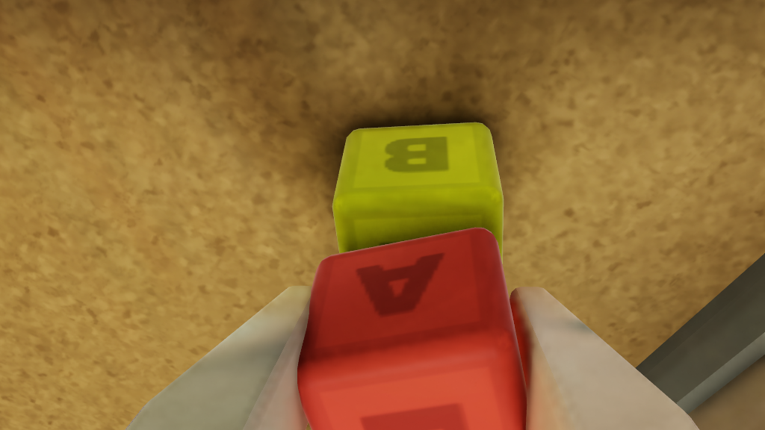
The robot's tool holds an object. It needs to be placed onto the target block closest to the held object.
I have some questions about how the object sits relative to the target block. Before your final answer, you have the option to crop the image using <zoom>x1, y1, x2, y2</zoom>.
<zoom>280, 40, 670, 430</zoom>
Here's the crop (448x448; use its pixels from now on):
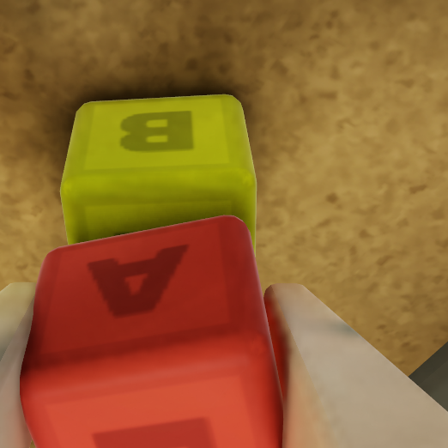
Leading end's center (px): [162, 307]
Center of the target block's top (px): [161, 261]
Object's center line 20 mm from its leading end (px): [162, 387]
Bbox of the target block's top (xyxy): [62, 181, 252, 329]
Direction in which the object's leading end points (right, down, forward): [0.06, -0.47, 0.88]
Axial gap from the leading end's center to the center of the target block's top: 8.8 mm
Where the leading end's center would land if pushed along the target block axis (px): [162, 275]
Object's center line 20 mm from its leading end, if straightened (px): [162, 396]
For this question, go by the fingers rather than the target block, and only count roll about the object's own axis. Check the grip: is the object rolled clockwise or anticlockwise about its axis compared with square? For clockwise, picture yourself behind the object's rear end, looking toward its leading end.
Anticlockwise
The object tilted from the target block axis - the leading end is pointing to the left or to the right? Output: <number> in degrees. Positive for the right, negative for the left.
0
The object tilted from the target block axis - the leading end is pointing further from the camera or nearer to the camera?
Further
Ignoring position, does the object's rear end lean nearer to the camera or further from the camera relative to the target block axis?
Nearer
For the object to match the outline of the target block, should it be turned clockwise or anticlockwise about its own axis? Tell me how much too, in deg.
Clockwise, 10°
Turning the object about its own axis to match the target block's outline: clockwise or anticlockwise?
Clockwise
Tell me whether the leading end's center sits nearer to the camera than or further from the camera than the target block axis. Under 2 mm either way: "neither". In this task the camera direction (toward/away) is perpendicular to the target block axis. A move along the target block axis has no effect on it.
Further
